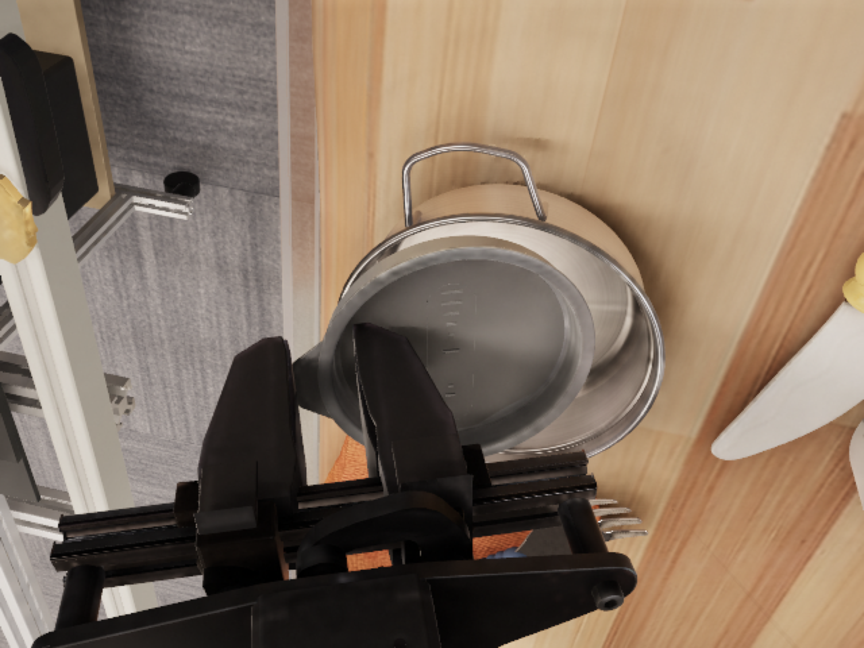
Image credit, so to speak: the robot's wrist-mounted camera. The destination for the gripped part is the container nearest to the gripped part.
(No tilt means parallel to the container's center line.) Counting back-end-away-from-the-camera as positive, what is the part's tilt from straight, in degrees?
-3.8 degrees
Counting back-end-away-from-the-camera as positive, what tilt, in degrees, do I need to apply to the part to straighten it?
3.8 degrees
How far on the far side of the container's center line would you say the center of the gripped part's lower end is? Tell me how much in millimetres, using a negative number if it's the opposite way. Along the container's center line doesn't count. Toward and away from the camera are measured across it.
-32
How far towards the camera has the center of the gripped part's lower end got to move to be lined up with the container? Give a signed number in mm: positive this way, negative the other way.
-32
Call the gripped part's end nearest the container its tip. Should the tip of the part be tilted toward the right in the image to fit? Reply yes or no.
yes
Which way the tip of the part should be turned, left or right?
It should be turned to the right.
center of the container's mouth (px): (493, 359)
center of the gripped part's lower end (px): (452, 344)
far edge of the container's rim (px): (466, 461)
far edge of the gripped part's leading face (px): (435, 436)
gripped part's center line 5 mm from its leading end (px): (456, 358)
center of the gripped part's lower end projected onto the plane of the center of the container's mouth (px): (475, 262)
